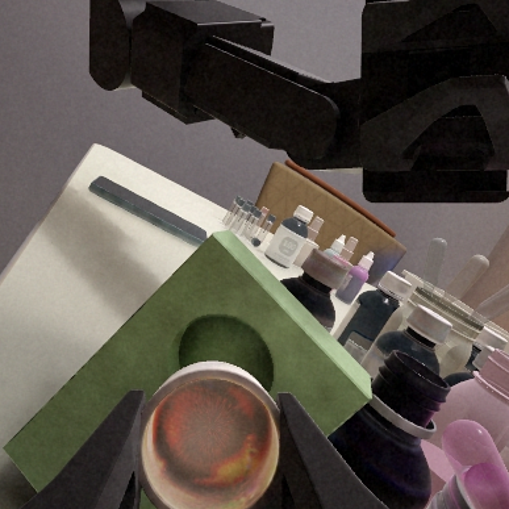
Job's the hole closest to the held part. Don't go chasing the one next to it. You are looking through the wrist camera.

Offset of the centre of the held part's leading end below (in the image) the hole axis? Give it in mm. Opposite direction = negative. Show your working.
Leading end at (211, 425), hole at (219, 368)
Gap along the axis ≈ 33.0 mm
Pushed straight in, it lands at (243, 377)
Its miss has a component of 7.6 px down in the image
Scale that way ≈ 3.52 px/mm
Offset = 7.6 / 3.52 = 2.2 mm
Final answer: 2.2
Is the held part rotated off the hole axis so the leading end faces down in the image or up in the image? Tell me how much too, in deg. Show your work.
Leading end at (211, 425)
10 mm back along its center line: (211, 439)
If it were straight, that would be at (197, 445)
The difference has a component of 6.4 px up in the image
At about 4.95 px/mm, that's 6.4 / 4.95 = 1.3 mm
Its rear end leans asin(1.3 / 10) = 7° that way, so its leading end points down in the image
Final answer: down, 7°
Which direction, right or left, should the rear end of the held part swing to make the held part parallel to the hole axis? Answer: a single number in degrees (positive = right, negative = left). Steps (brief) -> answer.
Leading end at (211, 425)
10 mm back along its center line: (211, 439)
If it were straight, that would be at (197, 445)
The difference has a component of 12.9 px right
At about 4.84 px/mm, that's 12.9 / 4.84 = 2.7 mm
Its rear end leans asin(2.7 / 10) = 16° that way, so its leading end points left
Final answer: -16
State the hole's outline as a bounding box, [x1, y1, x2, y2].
[167, 313, 273, 422]
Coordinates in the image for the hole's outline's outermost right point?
(273, 372)
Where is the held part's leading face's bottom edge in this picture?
(211, 491)
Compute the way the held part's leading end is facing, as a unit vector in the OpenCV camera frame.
[-0.02, 0.10, 0.99]
